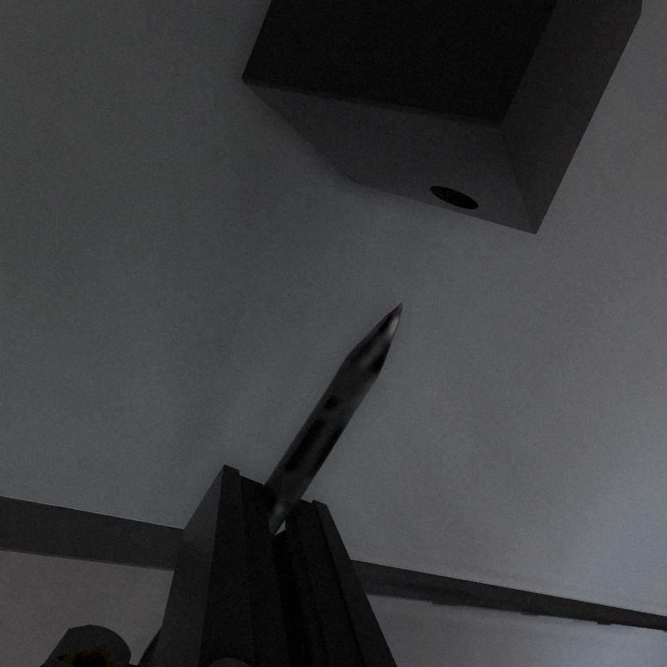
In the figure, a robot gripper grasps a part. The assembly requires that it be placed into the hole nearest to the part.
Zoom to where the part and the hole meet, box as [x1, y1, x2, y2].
[270, 70, 570, 370]
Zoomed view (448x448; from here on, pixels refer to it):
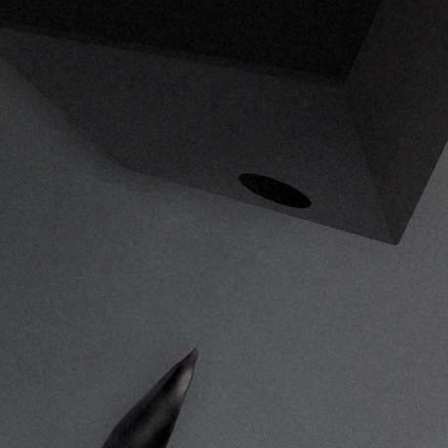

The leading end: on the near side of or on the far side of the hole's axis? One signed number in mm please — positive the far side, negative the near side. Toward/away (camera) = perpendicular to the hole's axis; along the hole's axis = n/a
3.0

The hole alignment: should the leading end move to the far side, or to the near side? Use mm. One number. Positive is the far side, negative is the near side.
-3.0
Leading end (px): (197, 349)
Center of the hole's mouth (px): (274, 191)
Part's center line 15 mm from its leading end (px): (150, 422)
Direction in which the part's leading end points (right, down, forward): [0.53, -0.84, -0.12]
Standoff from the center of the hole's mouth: 28.0 mm
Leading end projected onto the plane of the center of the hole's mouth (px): (267, 194)
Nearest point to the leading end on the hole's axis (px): (202, 350)
